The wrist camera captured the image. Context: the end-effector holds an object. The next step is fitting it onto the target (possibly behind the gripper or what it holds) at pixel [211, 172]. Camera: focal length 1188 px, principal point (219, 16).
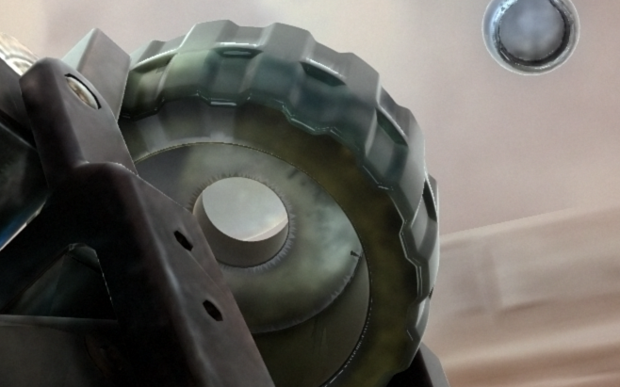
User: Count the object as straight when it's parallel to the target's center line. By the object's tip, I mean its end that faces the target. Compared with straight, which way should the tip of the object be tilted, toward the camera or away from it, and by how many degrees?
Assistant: Away from the camera, 6°
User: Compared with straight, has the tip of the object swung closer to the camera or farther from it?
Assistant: closer
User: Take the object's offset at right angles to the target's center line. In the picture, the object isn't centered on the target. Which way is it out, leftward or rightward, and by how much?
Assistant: Rightward, 6.7 mm
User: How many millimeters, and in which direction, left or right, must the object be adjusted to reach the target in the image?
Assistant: 6.7 mm, left
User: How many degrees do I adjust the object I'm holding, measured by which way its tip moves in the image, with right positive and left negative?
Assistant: -4°
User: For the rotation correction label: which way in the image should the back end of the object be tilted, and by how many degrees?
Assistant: Right, 4°
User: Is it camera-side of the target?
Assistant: No.
